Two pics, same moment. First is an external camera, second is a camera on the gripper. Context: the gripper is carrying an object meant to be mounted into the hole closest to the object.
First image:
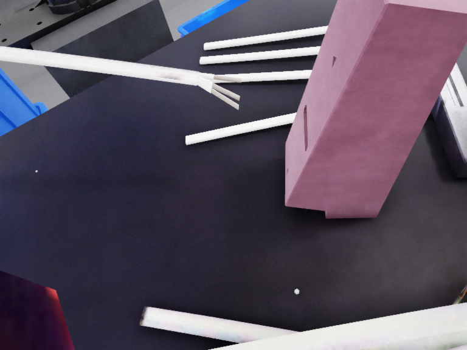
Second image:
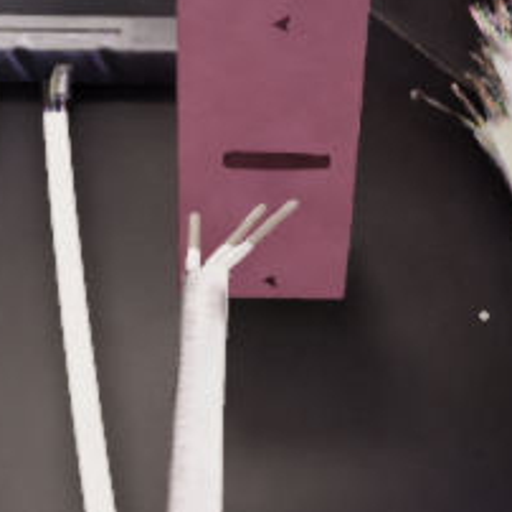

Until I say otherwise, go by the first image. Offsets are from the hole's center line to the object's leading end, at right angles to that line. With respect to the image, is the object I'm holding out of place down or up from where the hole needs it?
up
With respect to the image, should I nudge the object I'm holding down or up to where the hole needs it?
down
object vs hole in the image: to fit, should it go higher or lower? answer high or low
low
